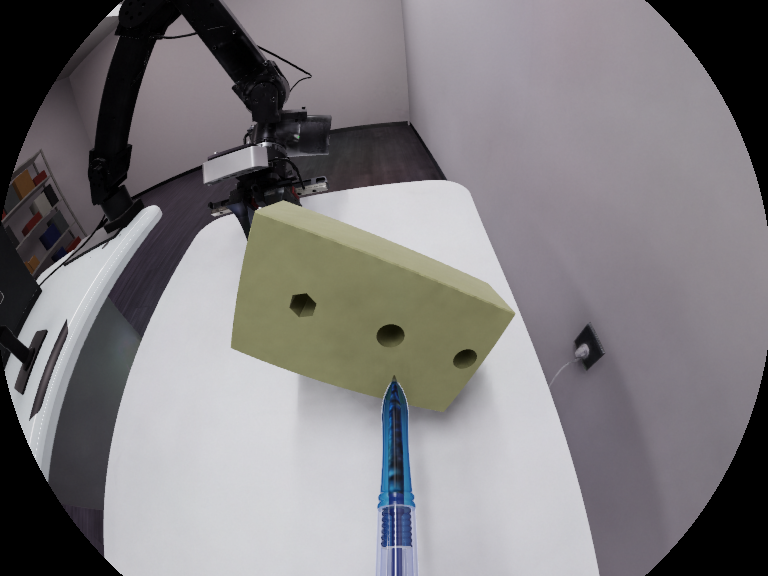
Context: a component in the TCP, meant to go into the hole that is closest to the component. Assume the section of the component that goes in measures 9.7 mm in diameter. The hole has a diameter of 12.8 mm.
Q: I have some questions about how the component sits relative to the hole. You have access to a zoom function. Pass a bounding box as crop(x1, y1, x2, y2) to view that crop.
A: crop(310, 290, 470, 450)
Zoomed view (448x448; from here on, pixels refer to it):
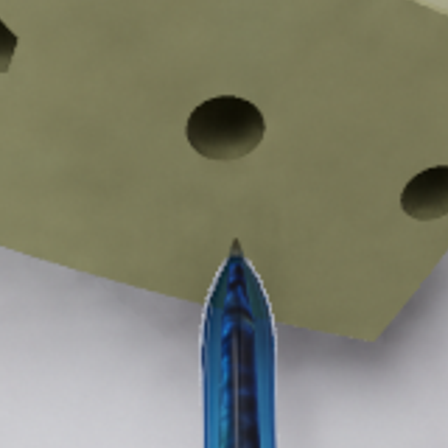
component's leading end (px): x=235, y=239
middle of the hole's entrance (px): x=225, y=129
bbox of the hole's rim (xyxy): [185, 95, 264, 160]
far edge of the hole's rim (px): x=228, y=160
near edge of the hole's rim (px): x=221, y=96
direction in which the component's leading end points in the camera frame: [0.01, -0.42, 0.91]
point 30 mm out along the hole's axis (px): x=239, y=259
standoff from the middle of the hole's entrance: 18.8 mm
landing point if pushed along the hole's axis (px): x=227, y=162

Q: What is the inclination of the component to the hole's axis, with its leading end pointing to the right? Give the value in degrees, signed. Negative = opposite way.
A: 3

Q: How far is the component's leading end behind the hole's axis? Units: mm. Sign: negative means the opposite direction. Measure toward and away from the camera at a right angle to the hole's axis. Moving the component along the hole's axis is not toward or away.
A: 6.8

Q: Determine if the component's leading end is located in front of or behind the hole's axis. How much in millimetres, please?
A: behind, 6.8 mm
